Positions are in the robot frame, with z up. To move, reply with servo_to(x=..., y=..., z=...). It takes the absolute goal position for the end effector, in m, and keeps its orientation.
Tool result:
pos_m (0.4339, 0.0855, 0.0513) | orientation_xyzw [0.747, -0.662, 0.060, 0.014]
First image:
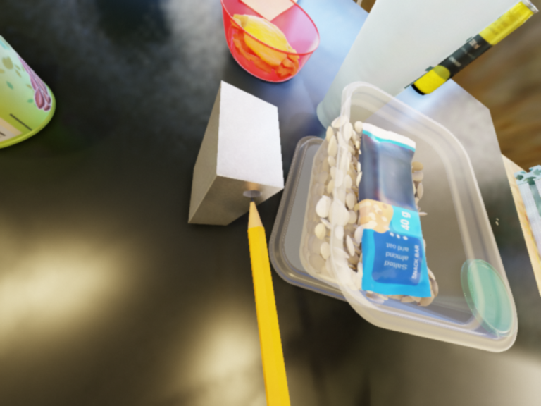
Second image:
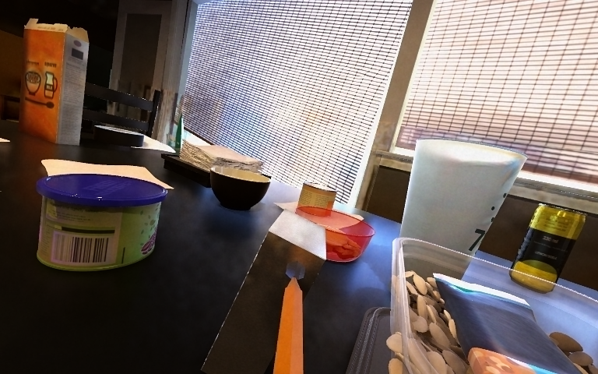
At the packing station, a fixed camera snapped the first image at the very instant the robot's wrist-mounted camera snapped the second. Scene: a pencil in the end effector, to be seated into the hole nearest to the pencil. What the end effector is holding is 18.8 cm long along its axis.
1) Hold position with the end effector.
servo_to(x=0.4339, y=0.0855, z=0.0513)

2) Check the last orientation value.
[0.747, -0.662, 0.060, 0.014]
